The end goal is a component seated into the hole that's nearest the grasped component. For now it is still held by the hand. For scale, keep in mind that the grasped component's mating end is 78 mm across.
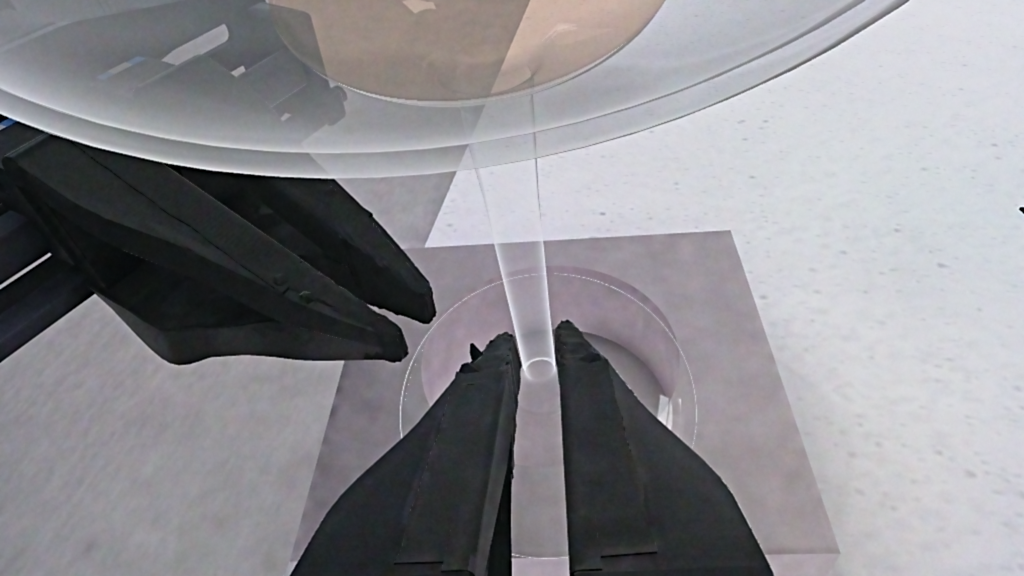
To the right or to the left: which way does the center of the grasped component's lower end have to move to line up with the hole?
Right
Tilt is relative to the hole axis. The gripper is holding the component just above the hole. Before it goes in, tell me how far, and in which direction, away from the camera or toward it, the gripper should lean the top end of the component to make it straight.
16 degrees, away from the camera
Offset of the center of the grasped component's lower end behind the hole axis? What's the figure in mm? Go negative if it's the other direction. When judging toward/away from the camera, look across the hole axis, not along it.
-26.0
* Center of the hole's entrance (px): x=548, y=352
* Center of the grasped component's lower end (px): x=545, y=402
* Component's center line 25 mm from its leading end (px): x=540, y=365
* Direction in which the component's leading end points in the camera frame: [0.09, 0.50, 0.86]
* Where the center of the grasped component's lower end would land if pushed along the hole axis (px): x=547, y=424
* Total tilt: 16°
